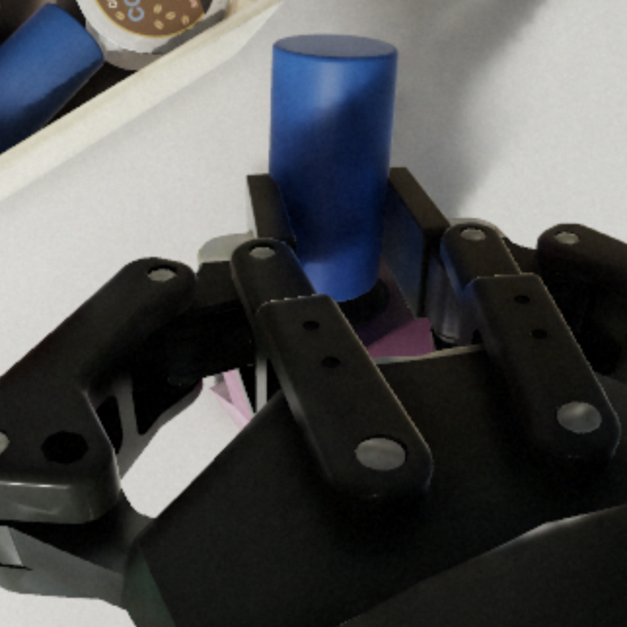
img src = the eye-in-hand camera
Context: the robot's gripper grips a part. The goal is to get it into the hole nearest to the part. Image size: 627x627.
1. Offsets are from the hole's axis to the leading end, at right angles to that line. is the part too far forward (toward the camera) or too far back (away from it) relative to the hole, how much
too far back, 2 mm

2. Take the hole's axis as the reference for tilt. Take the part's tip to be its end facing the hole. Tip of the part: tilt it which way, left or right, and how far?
15° to the right

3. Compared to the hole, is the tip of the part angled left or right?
Left.

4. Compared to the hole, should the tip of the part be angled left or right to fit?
Right.
